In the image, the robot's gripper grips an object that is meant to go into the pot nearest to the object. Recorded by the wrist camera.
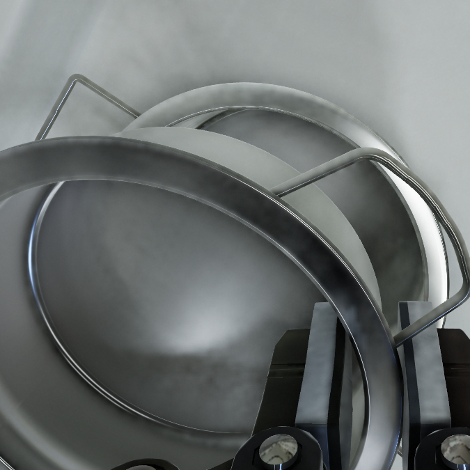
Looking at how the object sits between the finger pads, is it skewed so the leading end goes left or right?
Right

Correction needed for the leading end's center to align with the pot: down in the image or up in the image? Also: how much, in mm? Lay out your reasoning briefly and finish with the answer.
Leading end at [200, 301], pot at [252, 281]
Gap along the axis ≈ 15.9 mm
Pushed straight in, it lands at [223, 278]
Its miss has a component of 1.9 px up in the image
Scale that way ≈ 3.72 px/mm
Offset = 1.9 / 3.72 = 0.5 mm
So: 0.5 mm down

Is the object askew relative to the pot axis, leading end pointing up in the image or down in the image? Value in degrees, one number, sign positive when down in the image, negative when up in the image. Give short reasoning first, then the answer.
Leading end at [200, 301]
30 mm back along its center line: [143, 387]
If it were straight, that would be at [138, 361]
The difference has a component of 27.1 px down in the image
At about 4.87 px/mm, that's 27.1 / 4.87 = 5.6 mm
Its rear end leans asin(5.6 / 30) = 11° that way, so its leading end points up in the image
So: -11

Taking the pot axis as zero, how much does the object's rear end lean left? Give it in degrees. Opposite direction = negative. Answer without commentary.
0

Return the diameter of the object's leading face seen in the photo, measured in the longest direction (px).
371

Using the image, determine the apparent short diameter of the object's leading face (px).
294

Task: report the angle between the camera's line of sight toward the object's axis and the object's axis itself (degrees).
39

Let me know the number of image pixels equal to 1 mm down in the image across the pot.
3.7

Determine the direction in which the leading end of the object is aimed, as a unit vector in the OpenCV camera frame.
[0.14, -0.43, 0.89]
